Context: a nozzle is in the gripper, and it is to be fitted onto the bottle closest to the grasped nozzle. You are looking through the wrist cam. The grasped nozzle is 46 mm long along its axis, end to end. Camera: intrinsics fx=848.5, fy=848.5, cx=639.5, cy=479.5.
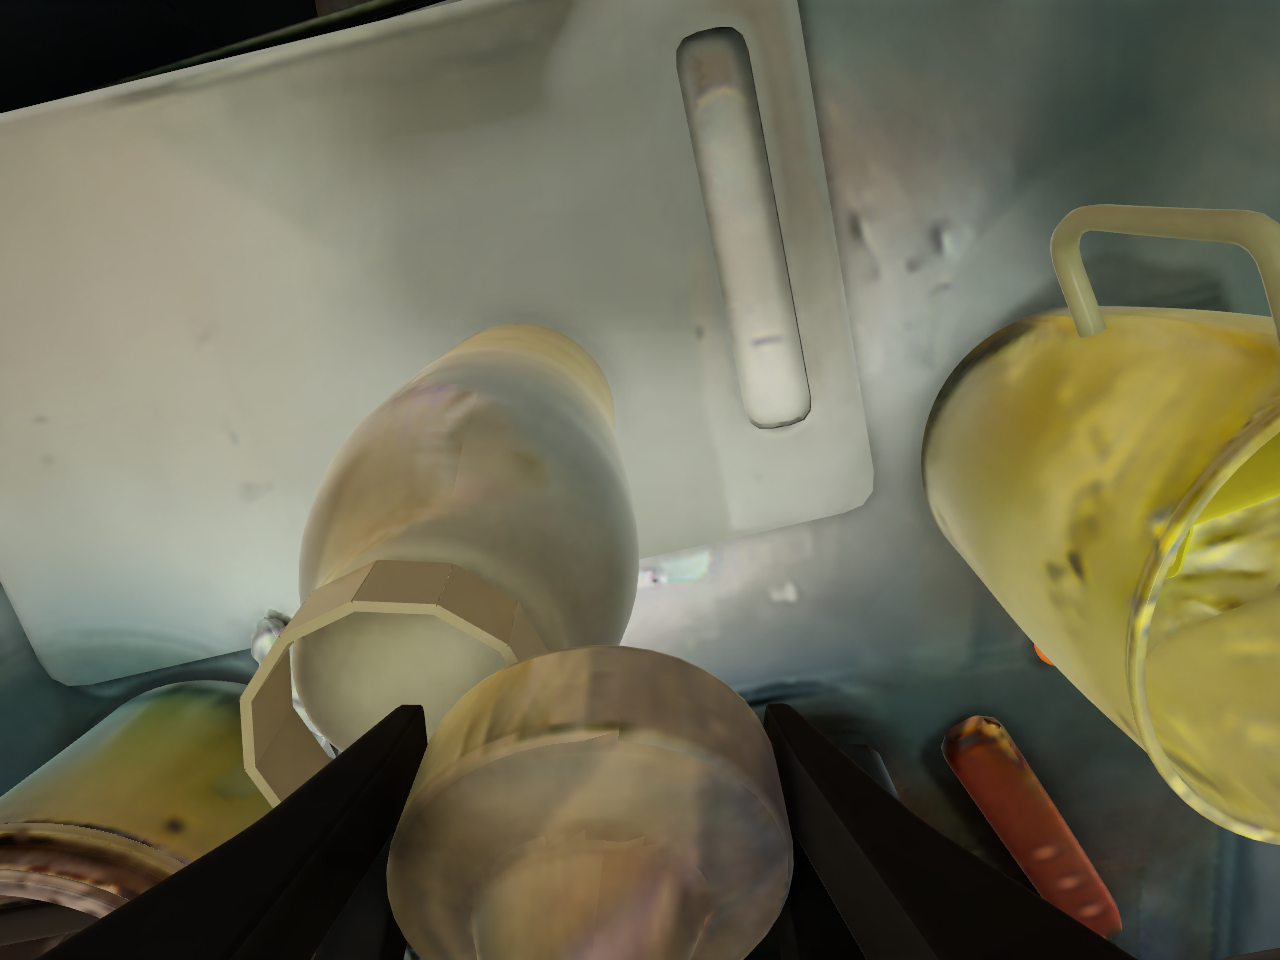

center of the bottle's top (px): x=395, y=739
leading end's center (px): x=599, y=783
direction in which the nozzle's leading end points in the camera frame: [-0.05, -0.36, 0.93]
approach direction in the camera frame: [-0.06, -0.28, 0.96]
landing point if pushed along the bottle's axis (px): x=598, y=761
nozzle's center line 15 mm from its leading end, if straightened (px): x=600, y=870
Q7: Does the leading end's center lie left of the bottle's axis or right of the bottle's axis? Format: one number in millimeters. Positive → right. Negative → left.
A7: +26.3
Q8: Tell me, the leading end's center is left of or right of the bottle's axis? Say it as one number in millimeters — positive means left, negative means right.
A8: -26.3
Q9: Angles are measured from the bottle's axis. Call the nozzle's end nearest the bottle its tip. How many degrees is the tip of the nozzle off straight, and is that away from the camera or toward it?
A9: 5°, toward the camera
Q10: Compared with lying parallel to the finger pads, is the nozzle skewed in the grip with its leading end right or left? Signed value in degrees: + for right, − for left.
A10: -1
